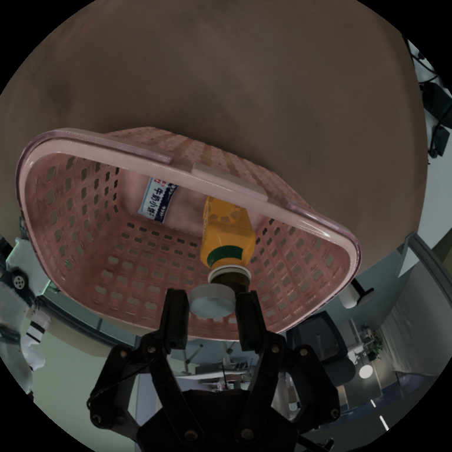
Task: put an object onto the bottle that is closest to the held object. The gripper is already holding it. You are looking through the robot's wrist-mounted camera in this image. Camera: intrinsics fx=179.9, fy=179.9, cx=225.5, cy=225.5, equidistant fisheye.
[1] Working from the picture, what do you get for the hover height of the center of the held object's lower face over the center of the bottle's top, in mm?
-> 8.6
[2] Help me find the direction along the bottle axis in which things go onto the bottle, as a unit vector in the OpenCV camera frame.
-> [-0.05, -0.60, 0.80]
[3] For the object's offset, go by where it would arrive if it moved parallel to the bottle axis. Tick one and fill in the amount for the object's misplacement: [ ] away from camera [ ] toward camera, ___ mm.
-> Toward camera, 8.1 mm
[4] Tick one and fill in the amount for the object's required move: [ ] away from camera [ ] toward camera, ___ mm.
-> Away from camera, 8.1 mm
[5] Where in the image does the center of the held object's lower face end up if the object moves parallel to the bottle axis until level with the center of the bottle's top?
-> (212, 288)
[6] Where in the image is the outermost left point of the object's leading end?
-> (189, 296)
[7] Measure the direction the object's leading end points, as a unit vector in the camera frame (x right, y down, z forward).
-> [-0.07, -0.58, 0.81]
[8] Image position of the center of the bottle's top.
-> (230, 292)
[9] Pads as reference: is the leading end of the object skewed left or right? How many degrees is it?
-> 1° left
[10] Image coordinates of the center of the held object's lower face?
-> (212, 296)
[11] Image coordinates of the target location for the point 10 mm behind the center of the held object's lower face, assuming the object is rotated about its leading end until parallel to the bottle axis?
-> (212, 306)
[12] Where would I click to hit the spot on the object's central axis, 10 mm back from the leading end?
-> (212, 306)
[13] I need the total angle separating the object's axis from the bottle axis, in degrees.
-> 1
